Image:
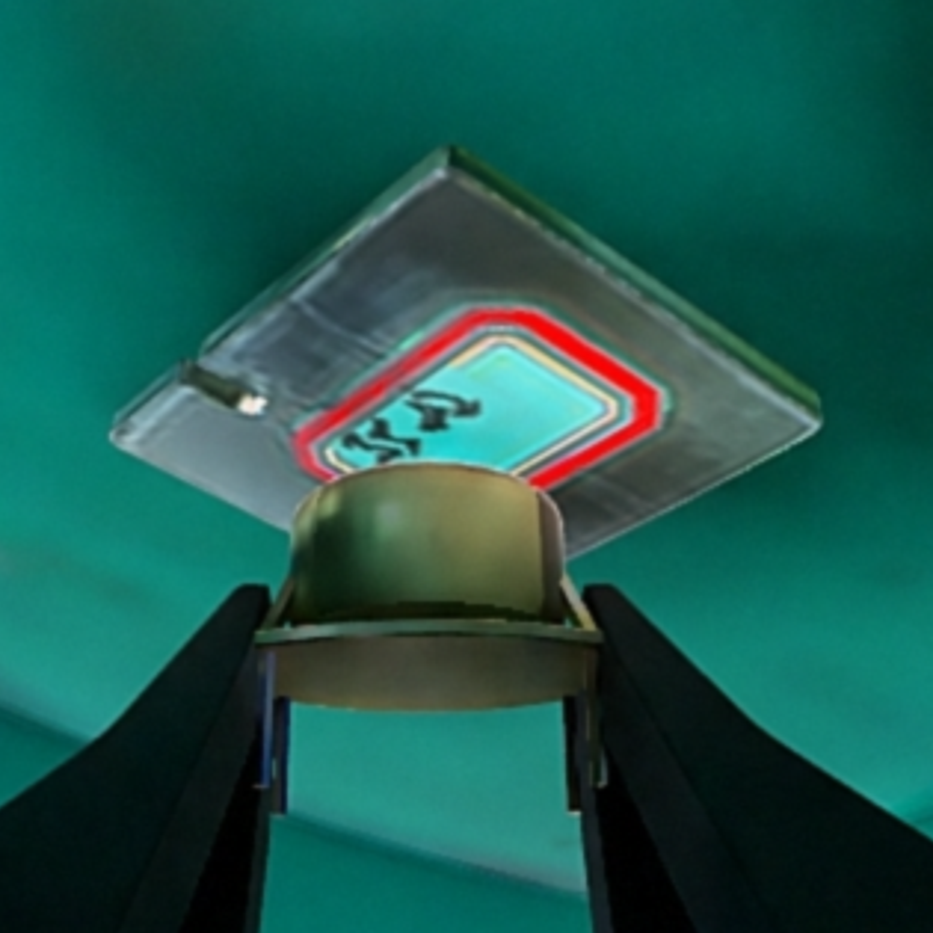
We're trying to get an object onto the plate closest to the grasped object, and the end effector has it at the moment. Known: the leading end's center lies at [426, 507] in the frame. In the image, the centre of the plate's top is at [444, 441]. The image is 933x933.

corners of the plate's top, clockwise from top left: [102, 445], [424, 148], [833, 423], [457, 615]
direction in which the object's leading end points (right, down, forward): [0.00, -0.80, 0.60]
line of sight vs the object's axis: 66 deg
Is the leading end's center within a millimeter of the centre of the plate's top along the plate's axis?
no
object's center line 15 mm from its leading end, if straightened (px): [407, 643]
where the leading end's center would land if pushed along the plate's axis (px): [434, 441]
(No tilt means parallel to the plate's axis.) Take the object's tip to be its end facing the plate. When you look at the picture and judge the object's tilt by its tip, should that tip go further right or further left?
The tip should go further right.
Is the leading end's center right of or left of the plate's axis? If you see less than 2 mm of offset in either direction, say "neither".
neither
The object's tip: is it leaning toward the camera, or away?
toward
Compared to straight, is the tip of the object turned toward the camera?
Yes
